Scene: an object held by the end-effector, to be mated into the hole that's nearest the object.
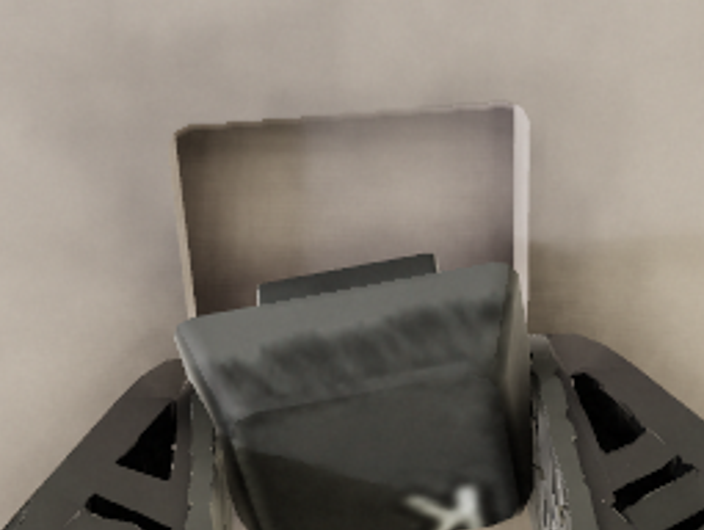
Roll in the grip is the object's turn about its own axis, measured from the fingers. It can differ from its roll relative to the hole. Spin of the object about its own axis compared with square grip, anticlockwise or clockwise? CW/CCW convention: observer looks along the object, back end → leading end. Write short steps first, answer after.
Across its leading end, its midline runs from [272, 344] to [447, 312]
Square in the fingers, that would run from [271, 336] to [448, 320]
So it's rolled about 8° anticlockwise
Final answer: anticlockwise
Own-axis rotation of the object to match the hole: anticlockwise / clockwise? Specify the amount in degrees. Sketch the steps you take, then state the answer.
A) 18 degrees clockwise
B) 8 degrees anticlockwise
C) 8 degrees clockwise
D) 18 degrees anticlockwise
Across its leading end, its midline runs from [272, 344] to [447, 312]
Matched to the hole, that would run from [271, 336] to [448, 320]
So it's rolled about 8° anticlockwise
Final answer: C
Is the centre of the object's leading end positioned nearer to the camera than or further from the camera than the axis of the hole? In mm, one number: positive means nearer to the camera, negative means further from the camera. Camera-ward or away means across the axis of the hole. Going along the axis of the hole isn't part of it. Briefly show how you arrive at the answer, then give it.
Leading end at [359, 328], hole at [355, 260]
Gap along the axis ≈ 3.7 mm
Pushed straight in, it lands at [355, 287]
Its miss has a component of 27.8 px further from the camera
Scale that way ≈ 13.92 px/mm
Offset = 27.8 / 13.92 = 2.0 mm
Final answer: -2.0
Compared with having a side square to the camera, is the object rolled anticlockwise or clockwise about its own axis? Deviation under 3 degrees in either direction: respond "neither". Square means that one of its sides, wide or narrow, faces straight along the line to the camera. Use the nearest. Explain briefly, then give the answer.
Across its leading end, its midline runs from [272, 344] to [447, 312]
Square to the camera, that would run from [271, 339] to [448, 317]
So it's rolled about 5° anticlockwise
Final answer: anticlockwise
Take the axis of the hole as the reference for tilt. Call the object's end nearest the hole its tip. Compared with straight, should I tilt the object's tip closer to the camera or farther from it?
Farther from the camera.
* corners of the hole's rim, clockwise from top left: [164, 127], [529, 100], [527, 380], [198, 403]
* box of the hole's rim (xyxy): [164, 100, 529, 403]
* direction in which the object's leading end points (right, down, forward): [-0.07, -0.70, 0.71]
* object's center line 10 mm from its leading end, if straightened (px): [371, 448]
